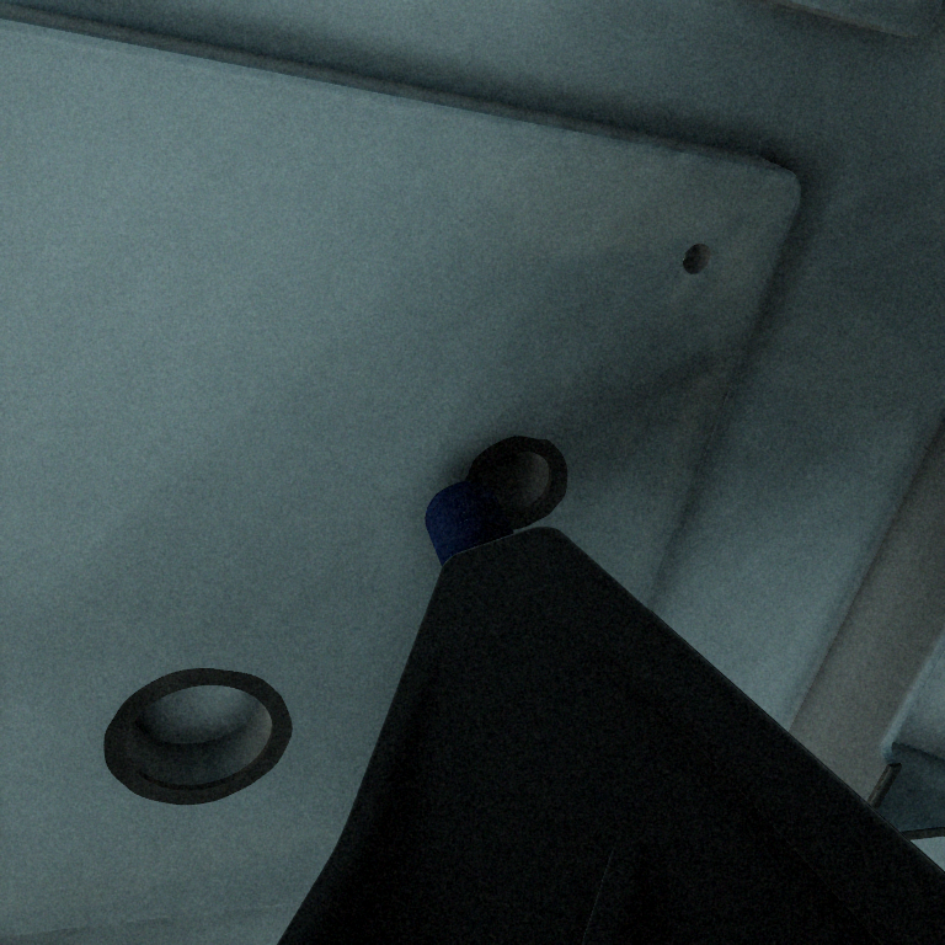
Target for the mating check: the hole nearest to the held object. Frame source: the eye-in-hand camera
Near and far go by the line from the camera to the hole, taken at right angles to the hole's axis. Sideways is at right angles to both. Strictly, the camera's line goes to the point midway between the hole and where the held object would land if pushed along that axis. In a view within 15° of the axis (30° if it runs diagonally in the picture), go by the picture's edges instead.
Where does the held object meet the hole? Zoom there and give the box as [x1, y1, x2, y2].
[290, 290, 610, 610]
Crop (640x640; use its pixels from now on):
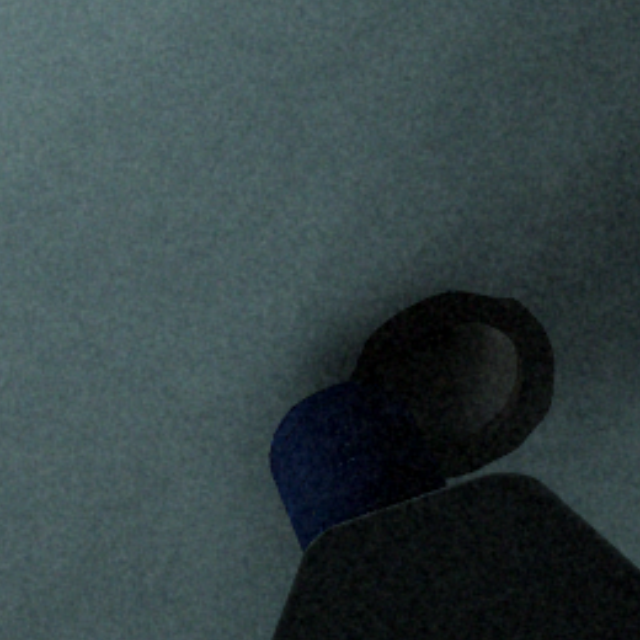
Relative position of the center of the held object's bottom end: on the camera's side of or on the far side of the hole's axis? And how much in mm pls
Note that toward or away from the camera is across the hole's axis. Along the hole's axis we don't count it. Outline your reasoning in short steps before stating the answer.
Leading end at [340, 440], hole at [451, 388]
Gap along the axis ≈ 5.1 mm
Pushed straight in, it lands at [314, 392]
Its miss has a component of 67.3 px towards the camera
Scale that way ≈ 14.06 px/mm
Offset = 67.3 / 14.06 = 4.8 mm
Final answer: Camera's side, 4.8 mm
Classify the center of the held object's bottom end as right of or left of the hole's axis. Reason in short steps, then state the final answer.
Leading end at [340, 440], hole at [451, 388]
Gap along the axis ≈ 5.1 mm
Pushed straight in, it lands at [314, 392]
Its miss has a component of 119.9 px left
Scale that way ≈ 17.52 px/mm
Offset = 119.9 / 17.52 = 6.8 mm
Final answer: Left
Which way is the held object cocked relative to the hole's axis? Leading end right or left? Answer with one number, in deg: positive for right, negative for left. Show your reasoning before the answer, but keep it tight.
Leading end at [340, 440]
10 mm back along its center line: [387, 550]
If it were straight, that would be at [397, 547]
The difference has a component of 10.0 px left
At about 19.96 px/mm, that's 10.0 / 19.96 = 0.5 mm
Its tail end leans asin(0.5 / 10) = 3° that way, so its leading end points right
Final answer: 3
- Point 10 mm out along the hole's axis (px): [513, 484]
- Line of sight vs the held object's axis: 37°
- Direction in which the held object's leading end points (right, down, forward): [-0.25, -0.52, 0.82]
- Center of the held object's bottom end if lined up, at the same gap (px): [482, 436]
